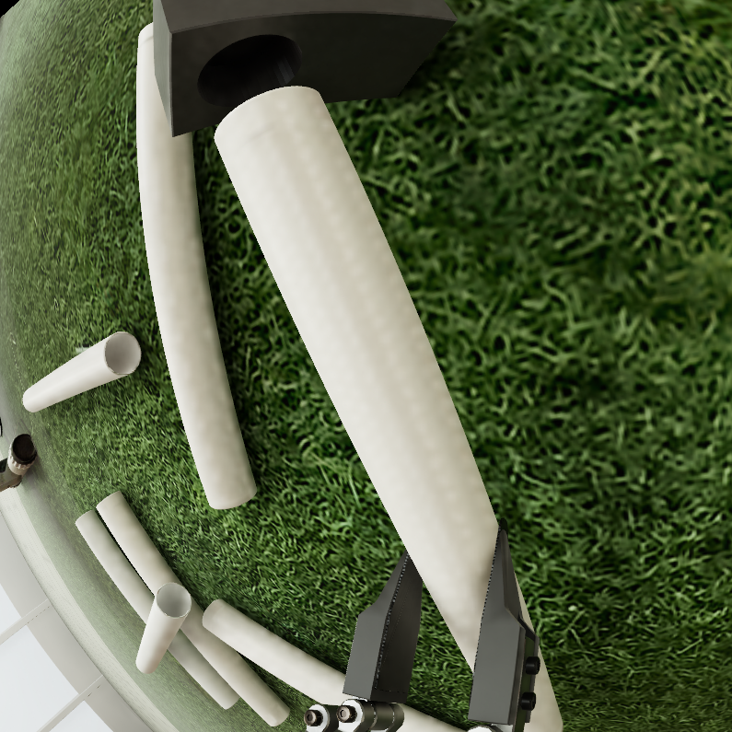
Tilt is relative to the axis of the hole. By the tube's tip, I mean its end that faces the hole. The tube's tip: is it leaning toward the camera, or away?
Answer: toward
